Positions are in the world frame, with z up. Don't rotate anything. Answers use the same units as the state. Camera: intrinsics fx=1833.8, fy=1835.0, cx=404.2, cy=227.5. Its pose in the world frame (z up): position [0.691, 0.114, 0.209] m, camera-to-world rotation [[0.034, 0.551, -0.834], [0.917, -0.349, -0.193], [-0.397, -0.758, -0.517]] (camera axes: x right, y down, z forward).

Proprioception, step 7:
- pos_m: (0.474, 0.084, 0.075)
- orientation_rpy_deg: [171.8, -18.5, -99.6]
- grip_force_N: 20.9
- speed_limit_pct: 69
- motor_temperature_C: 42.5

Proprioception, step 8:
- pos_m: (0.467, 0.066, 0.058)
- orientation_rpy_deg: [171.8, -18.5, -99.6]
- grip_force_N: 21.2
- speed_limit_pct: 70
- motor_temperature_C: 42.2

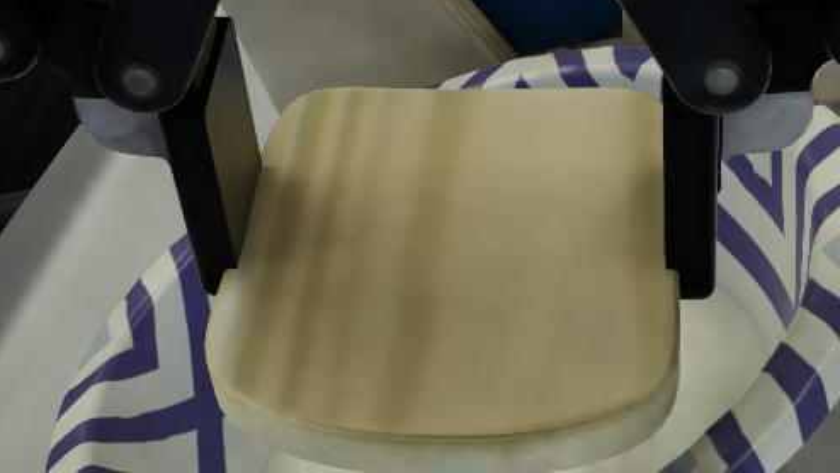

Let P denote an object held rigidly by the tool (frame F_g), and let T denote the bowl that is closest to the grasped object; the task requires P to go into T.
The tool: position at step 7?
(0.474, 0.084, 0.075)

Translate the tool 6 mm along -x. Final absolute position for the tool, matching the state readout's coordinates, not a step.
(0.461, 0.066, 0.058)

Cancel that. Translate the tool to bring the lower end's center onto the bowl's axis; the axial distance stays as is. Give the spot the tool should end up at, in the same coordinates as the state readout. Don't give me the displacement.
(0.434, 0.055, 0.058)

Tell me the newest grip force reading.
21.2 N
